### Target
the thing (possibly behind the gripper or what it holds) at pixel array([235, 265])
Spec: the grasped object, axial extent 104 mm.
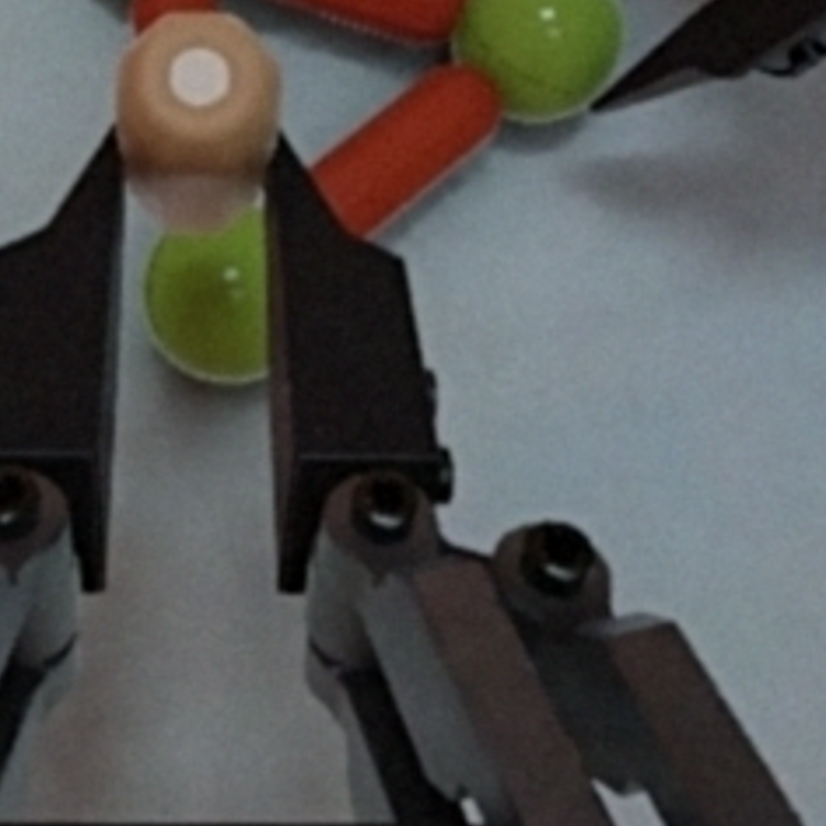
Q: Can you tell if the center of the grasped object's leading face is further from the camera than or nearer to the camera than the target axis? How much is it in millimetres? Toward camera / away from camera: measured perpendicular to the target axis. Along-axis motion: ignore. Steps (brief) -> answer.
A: Bottom at (193, 214), target at (235, 265)
Gap along the axis ≈ 18.2 mm
Pushed straight on, it lands at (191, 247)
Its miss has a component of 12.6 px further from the camera
Scale that way ≈ 5.39 px/mm
Offset = 12.6 / 5.39 = 2.3 mm
=> 2.3 mm further

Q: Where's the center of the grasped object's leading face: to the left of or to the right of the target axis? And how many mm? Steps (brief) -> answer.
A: Bottom at (193, 214), target at (235, 265)
Gap along the axis ≈ 18.2 mm
Pushed straight on, it lands at (191, 247)
Its miss has a component of 45.5 px to the left
Scale that way ≈ 5.63 px/mm
Offset = 45.5 / 5.63 = 8.1 mm
=> 8.1 mm left

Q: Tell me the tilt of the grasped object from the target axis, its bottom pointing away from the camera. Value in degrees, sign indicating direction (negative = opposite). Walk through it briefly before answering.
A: If it were straight, the grasped object would be seen about 19° from end-on
It's seen about 10° from end-on
Its top leans 19 - 10 = 9° nearer to the camera, so its bottom points further from the camera
=> 9
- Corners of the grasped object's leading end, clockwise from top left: (104, 210), (196, 127), (282, 218), (189, 303)
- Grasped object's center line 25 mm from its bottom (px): (194, 183)
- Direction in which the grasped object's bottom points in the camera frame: [-0.02, 0.17, 0.99]
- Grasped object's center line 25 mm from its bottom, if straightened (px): (197, 158)
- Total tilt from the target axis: 9 degrees
